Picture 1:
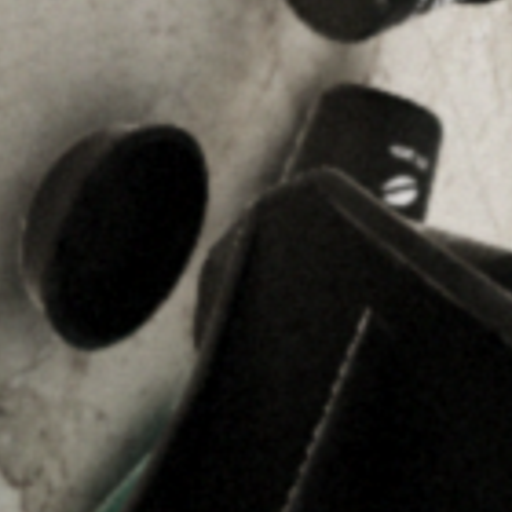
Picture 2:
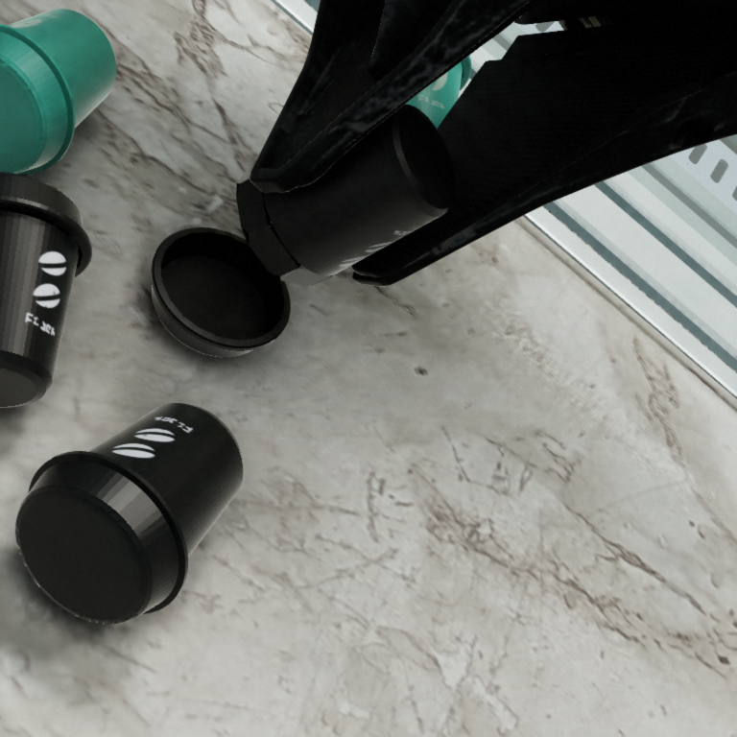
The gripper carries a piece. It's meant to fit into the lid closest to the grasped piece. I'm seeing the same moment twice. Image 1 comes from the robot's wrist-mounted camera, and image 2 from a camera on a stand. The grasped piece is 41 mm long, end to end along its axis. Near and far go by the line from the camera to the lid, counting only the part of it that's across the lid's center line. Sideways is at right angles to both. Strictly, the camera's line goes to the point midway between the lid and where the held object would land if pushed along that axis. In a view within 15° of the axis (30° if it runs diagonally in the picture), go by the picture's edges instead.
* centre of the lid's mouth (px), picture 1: [135, 242]
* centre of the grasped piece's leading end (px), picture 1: [282, 304]
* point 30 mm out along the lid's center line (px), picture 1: [300, 328]
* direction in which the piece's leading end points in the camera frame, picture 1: [-0.71, -0.10, 0.70]
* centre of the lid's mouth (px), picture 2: [223, 284]
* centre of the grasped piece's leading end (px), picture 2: [280, 224]
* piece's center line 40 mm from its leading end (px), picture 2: [423, 157]
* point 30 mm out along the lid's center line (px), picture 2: [273, 207]
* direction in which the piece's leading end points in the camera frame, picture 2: [-0.79, 0.29, 0.54]
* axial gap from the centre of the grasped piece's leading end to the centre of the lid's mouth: 27.3 mm
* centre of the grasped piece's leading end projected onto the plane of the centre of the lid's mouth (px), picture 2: [234, 293]
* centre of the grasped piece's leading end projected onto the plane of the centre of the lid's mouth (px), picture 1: [131, 226]
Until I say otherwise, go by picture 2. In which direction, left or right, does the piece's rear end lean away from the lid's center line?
right
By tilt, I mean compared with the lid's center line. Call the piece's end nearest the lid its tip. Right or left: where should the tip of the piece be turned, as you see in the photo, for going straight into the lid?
right
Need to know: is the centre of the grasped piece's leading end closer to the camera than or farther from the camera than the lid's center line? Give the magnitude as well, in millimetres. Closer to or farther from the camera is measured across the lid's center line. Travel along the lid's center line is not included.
closer, 0.4 mm
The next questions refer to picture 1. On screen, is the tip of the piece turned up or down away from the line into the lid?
down
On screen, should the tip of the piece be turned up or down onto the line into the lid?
up
